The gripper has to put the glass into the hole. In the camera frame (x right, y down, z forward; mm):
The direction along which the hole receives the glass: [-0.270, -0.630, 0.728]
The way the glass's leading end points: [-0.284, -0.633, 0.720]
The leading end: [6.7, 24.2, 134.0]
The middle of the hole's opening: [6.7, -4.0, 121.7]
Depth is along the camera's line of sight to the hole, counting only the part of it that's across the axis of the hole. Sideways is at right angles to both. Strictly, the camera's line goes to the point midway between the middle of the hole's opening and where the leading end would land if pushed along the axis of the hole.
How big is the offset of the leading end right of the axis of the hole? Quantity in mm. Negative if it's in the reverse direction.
-11.8
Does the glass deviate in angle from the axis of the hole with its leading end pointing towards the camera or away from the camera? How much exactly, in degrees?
towards, 0.6°
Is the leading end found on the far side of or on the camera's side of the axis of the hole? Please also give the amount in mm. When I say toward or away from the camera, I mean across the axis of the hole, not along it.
far side, 27.0 mm
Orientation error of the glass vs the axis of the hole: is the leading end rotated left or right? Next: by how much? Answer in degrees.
left, 0.6°
